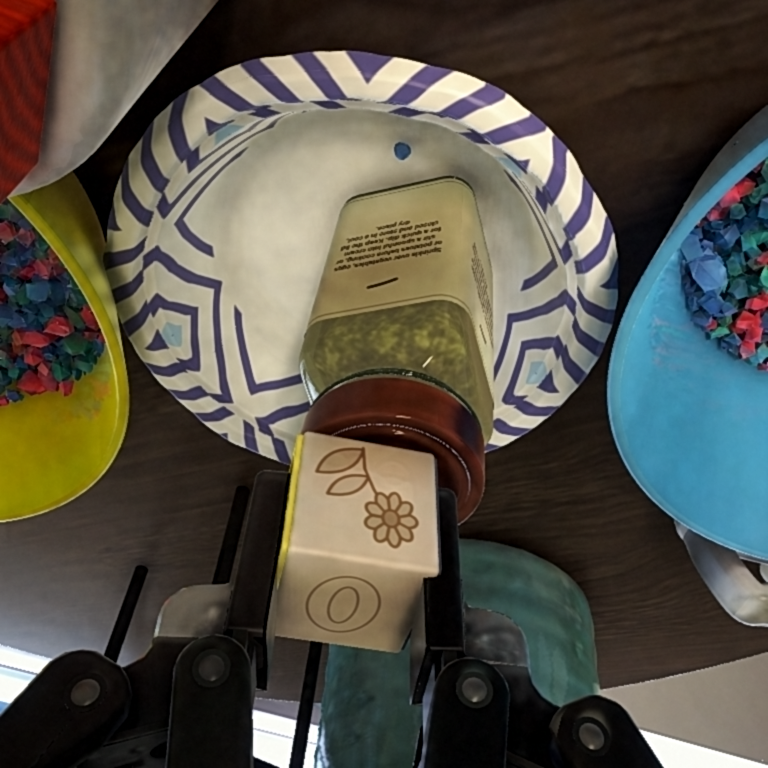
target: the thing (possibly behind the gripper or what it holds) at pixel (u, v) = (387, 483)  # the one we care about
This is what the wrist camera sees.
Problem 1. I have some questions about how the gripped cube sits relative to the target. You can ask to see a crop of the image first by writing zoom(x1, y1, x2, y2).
zoom(160, 310, 570, 720)
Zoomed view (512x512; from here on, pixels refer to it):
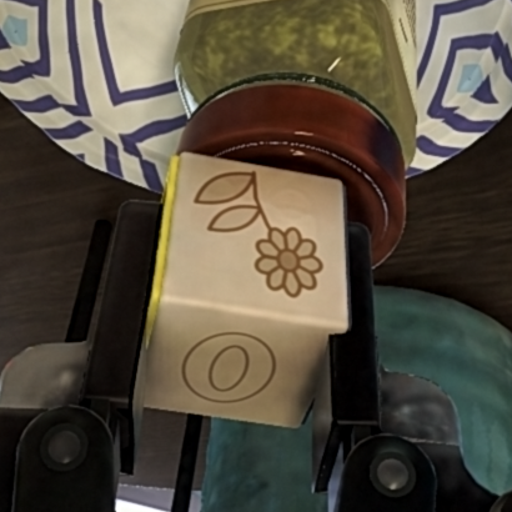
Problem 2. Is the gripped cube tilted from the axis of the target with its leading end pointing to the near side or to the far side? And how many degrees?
far side, 1°
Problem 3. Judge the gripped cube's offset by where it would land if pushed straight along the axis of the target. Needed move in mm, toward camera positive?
-2.8 mm
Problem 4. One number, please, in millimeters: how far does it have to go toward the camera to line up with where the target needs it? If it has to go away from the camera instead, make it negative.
-2.8 mm
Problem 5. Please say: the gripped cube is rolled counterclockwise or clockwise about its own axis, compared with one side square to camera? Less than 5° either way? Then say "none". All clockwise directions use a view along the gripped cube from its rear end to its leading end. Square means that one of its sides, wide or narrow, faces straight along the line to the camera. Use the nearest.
clockwise
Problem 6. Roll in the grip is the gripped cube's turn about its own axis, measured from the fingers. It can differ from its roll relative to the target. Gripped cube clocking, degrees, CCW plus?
-7°
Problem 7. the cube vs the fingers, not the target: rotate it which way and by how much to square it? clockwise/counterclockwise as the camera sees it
counterclockwise, 7°
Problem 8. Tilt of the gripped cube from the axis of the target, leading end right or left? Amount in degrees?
left, 4°
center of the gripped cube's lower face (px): (242, 220)
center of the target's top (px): (283, 217)
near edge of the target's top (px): (297, 132)
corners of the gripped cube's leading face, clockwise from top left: (173, 146), (346, 178), (302, 284), (147, 259)
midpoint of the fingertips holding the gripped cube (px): (241, 244)
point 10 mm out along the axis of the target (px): (278, 261)
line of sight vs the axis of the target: 50°
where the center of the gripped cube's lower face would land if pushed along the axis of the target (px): (245, 201)
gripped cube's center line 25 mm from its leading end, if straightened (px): (223, 342)
